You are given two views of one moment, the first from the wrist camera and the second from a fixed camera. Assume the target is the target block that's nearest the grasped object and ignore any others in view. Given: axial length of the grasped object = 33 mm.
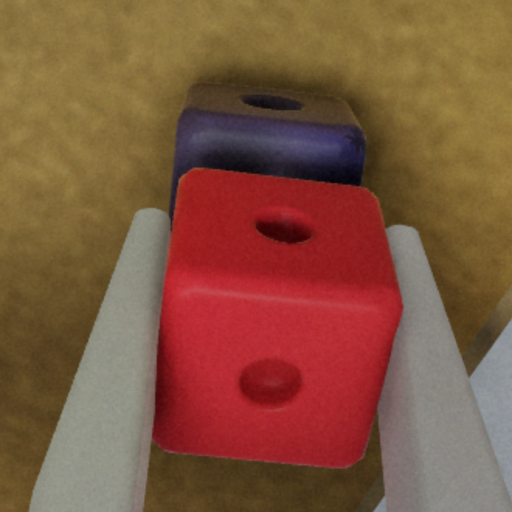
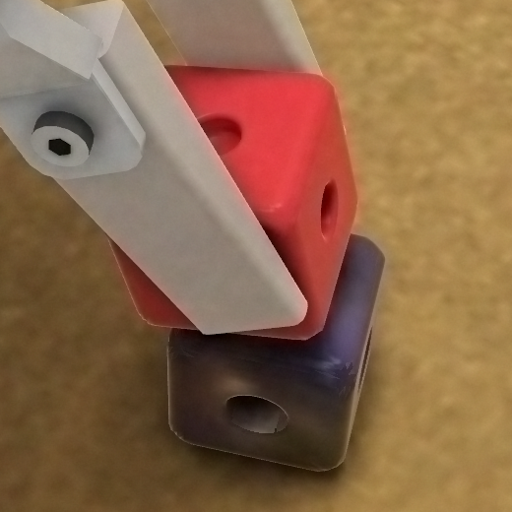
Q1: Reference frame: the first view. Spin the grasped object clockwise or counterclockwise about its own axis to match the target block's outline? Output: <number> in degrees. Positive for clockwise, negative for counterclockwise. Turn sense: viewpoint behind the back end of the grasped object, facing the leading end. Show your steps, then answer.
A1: Across its leading end, its midline runs from (173, 243) to (358, 264)
Matched to the target block, that would run from (173, 245) to (359, 262)
So it's rolled about 1° clockwise
Answer: -1
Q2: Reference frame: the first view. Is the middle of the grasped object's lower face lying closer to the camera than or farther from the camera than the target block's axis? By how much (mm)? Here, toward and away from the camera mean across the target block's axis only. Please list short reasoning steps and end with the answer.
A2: The first view: leading end at (267, 254), target block at (263, 215)
The second view: leading end at (253, 264), target block at (280, 286)
Let g be the gap along the axis, d the offset away from the first view's camera, and s the offset to the right in the first view
s ≈ 0.2 mm
In the first view it looks 6.8 mm out along the axis: 0.32 g + 0.95 d = 6.8
In the second view it looks 3.6 mm out along the axis: 0.6 g - 0.01 d - 0.8 s = 3.6
Solving: g = 6.4 mm, d = 5.0 mm
Answer: Farther, 5.0 mm
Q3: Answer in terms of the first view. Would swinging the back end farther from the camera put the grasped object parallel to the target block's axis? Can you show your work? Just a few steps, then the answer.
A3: Leading end at (267, 254)
30 mm back along its center line: (270, 369)
If it were straight, that would be at (272, 330)
The difference has a component of 40.9 px farther from the camera
At about 6.31 px/mm, that's 40.9 / 6.31 = 6.5 mm
Its back end leans asin(6.5 / 30) = 13° that way, so its leading end points closer to the camera
Answer: No
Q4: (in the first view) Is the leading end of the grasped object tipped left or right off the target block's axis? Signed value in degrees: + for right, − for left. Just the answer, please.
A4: 1
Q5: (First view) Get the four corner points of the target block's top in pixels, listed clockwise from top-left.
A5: (180, 116), (367, 136), (341, 308), (163, 290)
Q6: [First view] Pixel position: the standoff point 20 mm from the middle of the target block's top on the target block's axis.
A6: (266, 255)
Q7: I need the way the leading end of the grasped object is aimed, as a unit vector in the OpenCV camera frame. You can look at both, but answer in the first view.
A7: [-0.01, -0.48, 0.88]
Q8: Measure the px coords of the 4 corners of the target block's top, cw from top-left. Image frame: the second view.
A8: (213, 200), (386, 236), (351, 379), (167, 340)
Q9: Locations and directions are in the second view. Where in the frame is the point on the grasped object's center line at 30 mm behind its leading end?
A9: (218, 148)
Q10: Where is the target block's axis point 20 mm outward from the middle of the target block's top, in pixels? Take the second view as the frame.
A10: (284, 216)
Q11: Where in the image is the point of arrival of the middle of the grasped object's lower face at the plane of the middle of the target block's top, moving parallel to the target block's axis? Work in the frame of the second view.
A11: (252, 286)
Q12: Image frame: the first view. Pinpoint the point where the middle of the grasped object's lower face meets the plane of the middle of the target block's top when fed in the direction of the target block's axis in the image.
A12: (266, 241)
